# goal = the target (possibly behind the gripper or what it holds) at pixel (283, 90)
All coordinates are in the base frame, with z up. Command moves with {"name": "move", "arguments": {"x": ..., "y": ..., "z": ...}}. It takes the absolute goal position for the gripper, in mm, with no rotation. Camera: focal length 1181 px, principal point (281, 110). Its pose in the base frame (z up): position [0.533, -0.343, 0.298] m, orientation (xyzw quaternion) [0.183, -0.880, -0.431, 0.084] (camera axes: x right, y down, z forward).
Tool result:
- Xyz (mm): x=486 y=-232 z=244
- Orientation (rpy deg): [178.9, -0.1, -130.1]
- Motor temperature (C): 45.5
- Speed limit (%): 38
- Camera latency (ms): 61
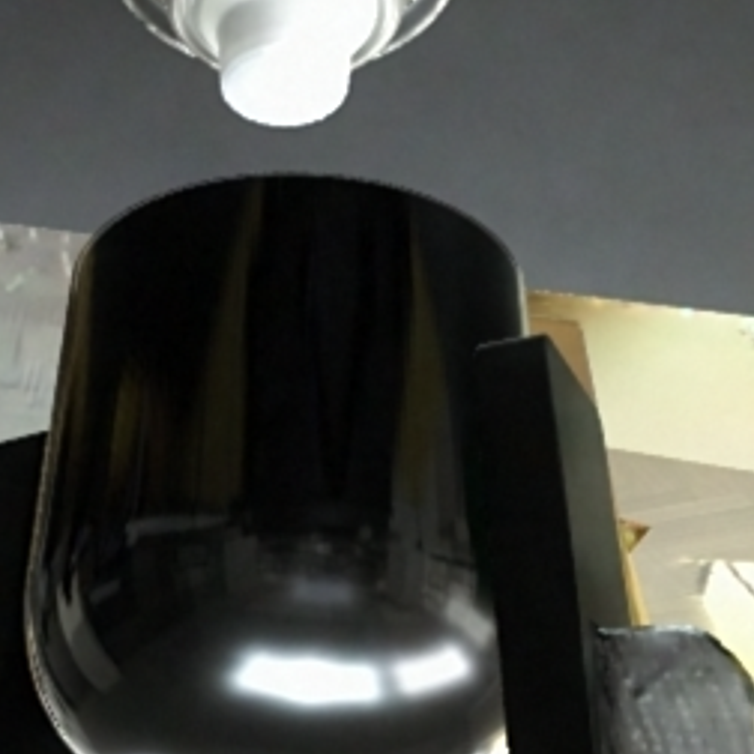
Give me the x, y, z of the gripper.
x=486 y=-232 z=244
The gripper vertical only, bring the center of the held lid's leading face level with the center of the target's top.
{"name": "move", "arguments": {"x": 486, "y": -232, "z": 216}}
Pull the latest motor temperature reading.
45.5 C
